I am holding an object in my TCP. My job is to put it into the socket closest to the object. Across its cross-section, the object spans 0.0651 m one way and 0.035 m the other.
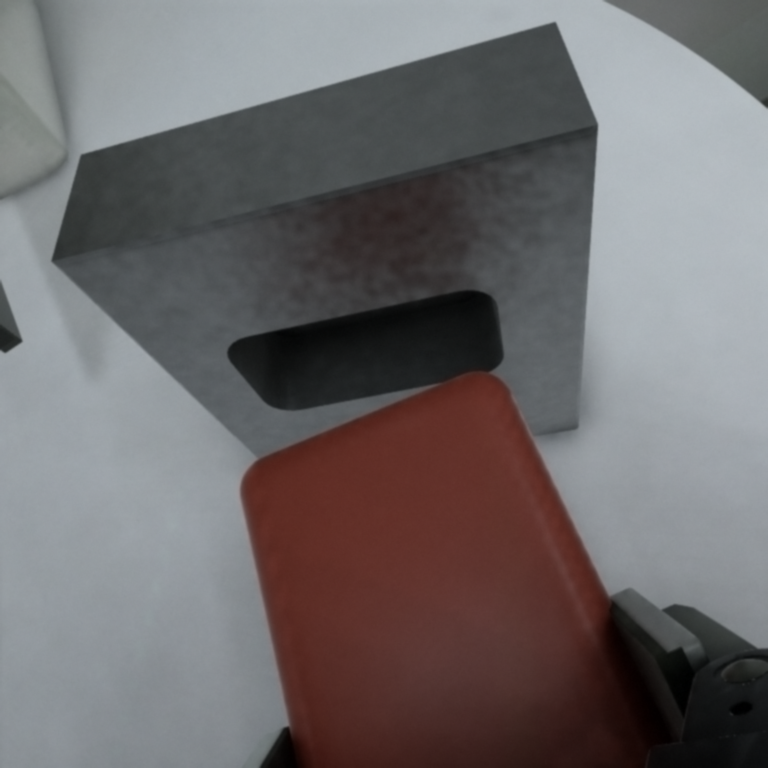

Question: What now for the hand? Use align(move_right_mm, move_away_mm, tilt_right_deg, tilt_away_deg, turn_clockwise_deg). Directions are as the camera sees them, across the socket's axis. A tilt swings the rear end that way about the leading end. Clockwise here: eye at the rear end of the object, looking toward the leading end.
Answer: align(0.2, 0.1, -13, -3, 1)
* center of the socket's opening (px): (370, 358)
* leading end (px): (375, 432)
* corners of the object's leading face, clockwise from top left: (240, 460), (481, 360), (492, 408), (288, 491)
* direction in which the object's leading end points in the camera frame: [-0.31, -0.83, 0.46]
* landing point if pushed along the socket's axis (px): (369, 357)
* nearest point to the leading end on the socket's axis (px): (375, 432)
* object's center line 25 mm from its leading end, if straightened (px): (382, 533)
